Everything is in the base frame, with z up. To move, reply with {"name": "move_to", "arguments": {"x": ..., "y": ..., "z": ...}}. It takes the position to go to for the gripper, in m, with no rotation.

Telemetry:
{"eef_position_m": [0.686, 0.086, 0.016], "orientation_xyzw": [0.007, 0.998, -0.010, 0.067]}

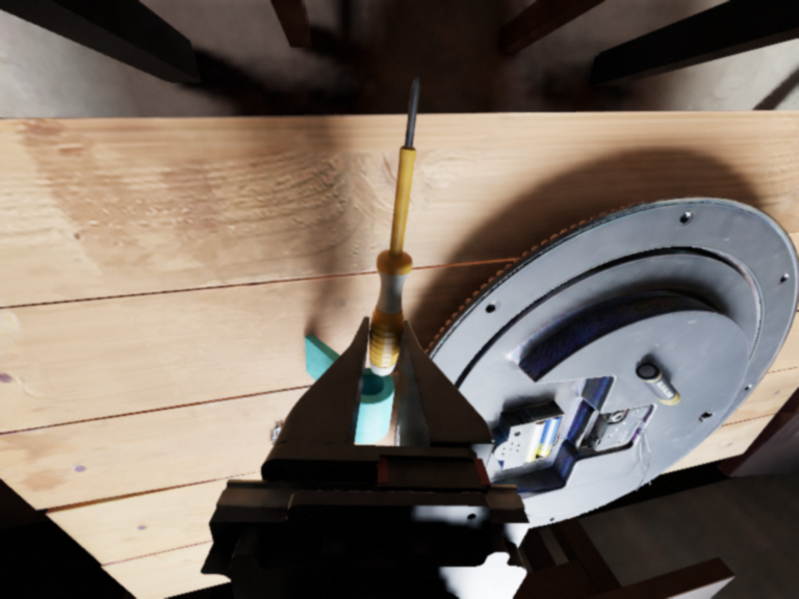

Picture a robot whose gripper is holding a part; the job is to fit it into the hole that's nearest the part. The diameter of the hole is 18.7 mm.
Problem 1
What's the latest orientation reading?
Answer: [0.007, 0.998, -0.010, 0.067]

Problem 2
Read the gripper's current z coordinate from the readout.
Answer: 0.016 m
